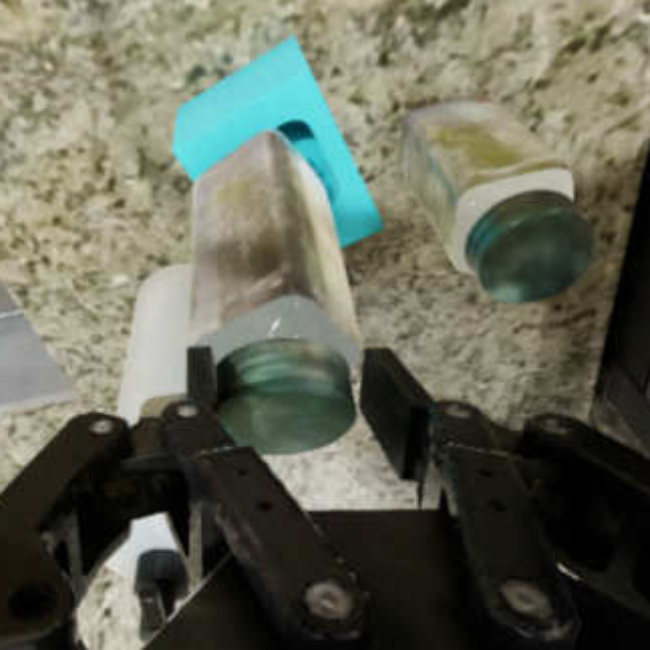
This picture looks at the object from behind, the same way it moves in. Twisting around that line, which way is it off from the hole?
Counterclockwise.
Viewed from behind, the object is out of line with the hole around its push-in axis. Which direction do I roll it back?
Clockwise
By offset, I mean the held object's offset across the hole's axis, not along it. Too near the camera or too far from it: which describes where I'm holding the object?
Too near the camera.
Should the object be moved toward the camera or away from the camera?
away from the camera
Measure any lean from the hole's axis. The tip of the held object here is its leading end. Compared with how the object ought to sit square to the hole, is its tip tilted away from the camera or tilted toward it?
Toward it
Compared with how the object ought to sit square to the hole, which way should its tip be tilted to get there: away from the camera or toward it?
Away from the camera
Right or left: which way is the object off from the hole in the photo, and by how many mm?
Left, 8.6 mm
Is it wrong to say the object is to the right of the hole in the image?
Yes
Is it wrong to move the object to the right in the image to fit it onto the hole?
No
